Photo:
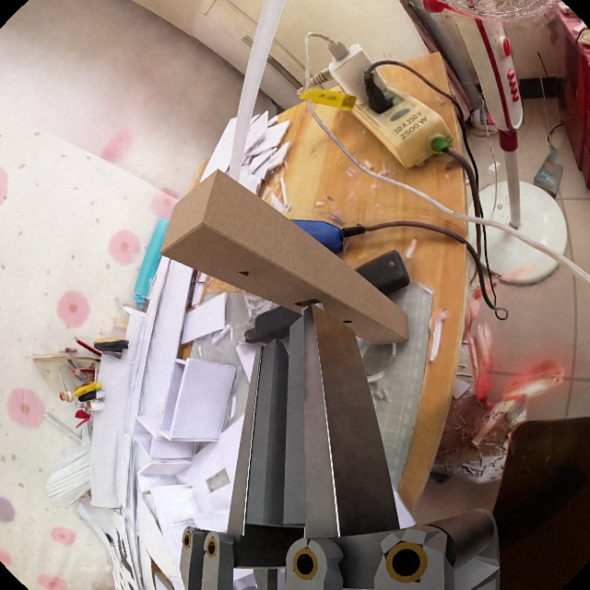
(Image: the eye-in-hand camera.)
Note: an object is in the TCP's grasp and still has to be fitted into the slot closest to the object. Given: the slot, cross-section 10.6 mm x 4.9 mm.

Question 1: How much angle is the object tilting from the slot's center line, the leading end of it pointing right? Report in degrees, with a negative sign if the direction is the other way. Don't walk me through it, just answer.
-14
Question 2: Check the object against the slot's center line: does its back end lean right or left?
right
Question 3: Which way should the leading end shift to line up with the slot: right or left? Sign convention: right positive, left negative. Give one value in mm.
-1.5
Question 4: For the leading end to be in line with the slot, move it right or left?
left
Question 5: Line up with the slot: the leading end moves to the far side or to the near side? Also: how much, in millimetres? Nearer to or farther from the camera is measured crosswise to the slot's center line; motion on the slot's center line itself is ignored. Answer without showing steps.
far side, 0.9 mm
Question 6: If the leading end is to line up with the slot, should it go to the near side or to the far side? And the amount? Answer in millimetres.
far side, 0.9 mm
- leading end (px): (311, 306)
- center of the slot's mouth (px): (307, 302)
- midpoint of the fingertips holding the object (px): (303, 348)
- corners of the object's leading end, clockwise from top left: (300, 308), (318, 302), (322, 303), (305, 309)
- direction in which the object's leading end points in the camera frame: [-0.20, -0.95, 0.25]
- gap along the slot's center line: 1.5 mm
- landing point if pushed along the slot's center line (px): (311, 302)
